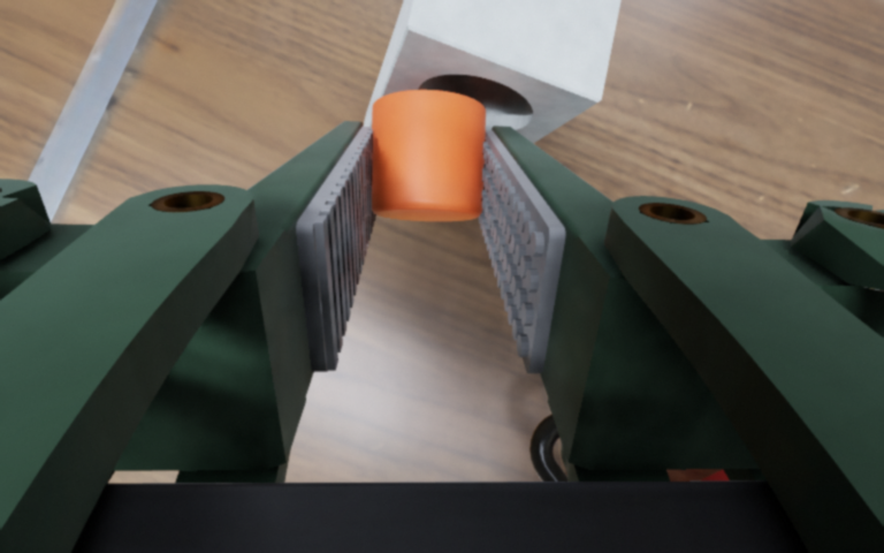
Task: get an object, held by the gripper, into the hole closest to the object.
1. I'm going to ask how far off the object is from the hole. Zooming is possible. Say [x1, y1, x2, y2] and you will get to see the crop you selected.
[250, 0, 620, 370]
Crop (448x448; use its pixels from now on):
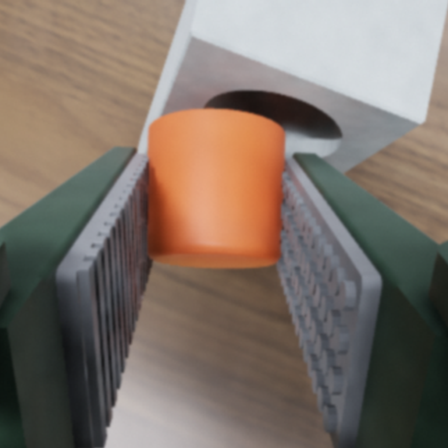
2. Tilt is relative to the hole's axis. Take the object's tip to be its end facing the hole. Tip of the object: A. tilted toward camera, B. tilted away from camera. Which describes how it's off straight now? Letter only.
A
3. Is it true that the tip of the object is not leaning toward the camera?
No
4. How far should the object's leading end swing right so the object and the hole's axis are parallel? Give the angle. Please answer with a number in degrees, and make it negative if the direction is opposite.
11.1
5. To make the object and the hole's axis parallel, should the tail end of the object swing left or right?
left
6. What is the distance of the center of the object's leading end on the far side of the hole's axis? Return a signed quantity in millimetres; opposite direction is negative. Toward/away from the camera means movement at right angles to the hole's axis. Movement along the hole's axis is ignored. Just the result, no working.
1.9
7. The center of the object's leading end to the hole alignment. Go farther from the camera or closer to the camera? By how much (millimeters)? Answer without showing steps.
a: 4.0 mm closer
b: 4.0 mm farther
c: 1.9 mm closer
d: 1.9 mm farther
c
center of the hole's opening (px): [271, 129]
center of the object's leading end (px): [217, 134]
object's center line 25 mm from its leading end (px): [213, 259]
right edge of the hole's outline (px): [339, 146]
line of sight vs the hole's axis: 65.1°
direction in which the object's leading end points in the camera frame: [0.03, -1.00, -0.01]
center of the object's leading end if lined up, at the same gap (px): [268, 143]
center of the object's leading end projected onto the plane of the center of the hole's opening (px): [220, 120]
